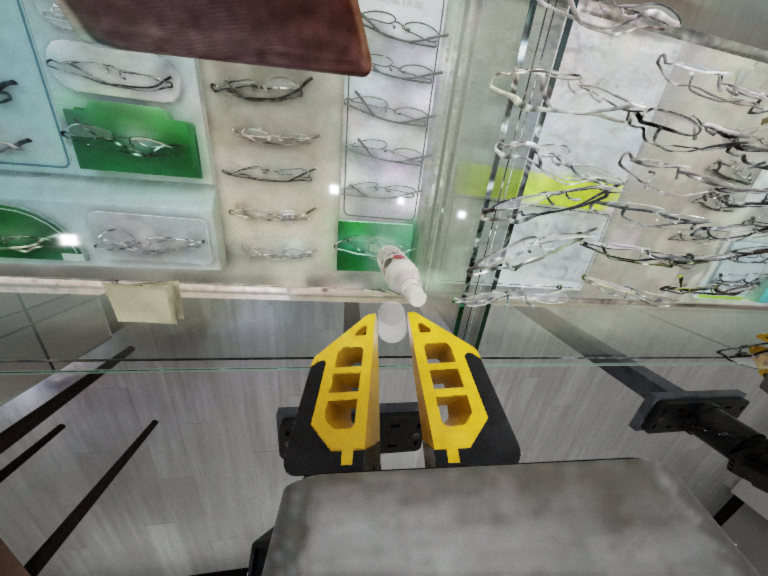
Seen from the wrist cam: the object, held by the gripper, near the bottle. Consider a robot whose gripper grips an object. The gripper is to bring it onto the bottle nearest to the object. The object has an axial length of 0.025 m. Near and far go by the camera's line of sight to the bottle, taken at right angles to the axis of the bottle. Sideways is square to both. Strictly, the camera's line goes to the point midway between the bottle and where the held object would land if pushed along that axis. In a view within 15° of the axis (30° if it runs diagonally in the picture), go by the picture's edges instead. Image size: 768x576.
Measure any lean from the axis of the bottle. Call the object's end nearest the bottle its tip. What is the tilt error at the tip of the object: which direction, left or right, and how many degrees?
Right, 5°
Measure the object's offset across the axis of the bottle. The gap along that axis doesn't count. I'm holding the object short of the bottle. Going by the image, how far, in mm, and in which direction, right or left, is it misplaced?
19 mm, left
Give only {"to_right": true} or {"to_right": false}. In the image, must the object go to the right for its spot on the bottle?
{"to_right": true}
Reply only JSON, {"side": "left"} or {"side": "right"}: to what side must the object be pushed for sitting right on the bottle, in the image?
{"side": "right"}
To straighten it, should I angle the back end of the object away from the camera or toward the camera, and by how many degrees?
Away from the camera, 10 degrees
